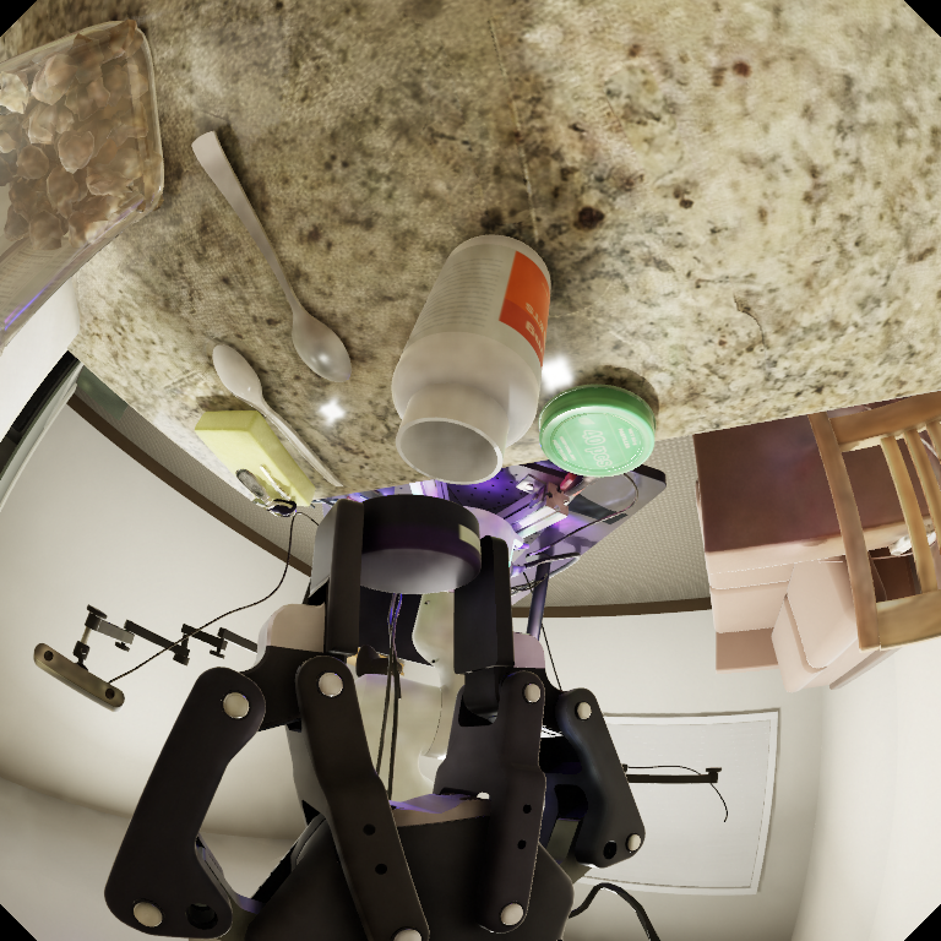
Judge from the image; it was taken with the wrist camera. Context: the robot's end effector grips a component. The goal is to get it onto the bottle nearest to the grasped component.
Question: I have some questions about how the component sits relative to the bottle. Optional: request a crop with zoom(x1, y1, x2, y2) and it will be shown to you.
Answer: zoom(320, 370, 570, 620)
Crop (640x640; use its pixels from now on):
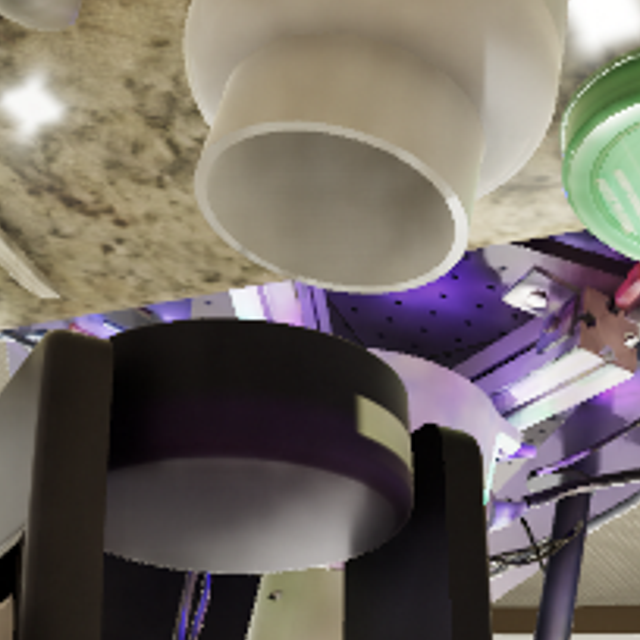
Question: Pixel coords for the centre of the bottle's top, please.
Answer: (328, 215)
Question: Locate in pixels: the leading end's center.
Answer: (231, 403)
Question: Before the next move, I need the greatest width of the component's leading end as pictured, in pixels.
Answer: 353 px
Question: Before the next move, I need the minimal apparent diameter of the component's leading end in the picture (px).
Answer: 156 px
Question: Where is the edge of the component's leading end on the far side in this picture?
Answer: (217, 470)
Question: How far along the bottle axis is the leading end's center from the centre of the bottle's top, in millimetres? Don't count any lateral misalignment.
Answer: 25.1 mm
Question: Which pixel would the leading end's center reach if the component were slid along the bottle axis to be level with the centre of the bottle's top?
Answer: (283, 225)
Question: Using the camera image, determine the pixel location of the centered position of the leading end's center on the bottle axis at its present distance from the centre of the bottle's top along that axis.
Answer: (279, 398)
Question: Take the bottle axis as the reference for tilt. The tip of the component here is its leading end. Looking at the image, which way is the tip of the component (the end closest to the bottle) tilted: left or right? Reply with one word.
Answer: left
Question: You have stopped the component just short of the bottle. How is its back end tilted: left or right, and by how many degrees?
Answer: Right, 13°
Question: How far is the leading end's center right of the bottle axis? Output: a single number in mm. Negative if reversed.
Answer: -5.0
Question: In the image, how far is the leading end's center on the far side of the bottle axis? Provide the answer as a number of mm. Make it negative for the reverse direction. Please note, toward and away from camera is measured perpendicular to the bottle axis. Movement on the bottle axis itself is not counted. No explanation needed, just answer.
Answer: 4.9
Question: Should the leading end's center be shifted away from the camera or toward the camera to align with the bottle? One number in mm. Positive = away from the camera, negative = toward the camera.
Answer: -4.9
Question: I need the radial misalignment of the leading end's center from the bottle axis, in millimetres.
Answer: 7.1 mm
